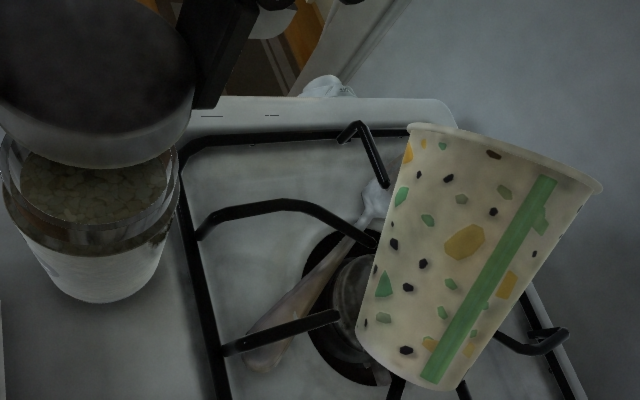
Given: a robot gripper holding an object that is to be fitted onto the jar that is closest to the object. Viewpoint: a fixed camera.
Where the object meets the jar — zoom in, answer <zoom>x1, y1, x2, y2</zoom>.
<zoom>0, 0, 380, 380</zoom>
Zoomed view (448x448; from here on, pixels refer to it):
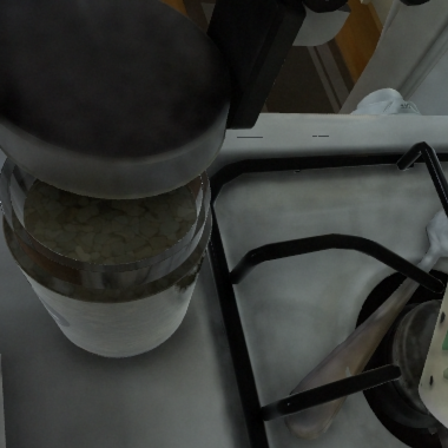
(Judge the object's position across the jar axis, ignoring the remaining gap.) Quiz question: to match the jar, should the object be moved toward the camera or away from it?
Toward it
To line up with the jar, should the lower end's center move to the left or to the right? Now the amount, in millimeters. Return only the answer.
2 mm left
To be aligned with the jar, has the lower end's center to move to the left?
yes
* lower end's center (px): (117, 108)
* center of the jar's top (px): (114, 186)
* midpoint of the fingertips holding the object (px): (110, 107)
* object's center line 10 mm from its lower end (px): (114, 77)
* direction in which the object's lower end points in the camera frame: [-0.42, 0.40, 0.81]
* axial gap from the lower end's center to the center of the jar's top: 4 mm
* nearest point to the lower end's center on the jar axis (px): (113, 177)
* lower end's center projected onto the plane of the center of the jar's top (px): (117, 119)
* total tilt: 1°
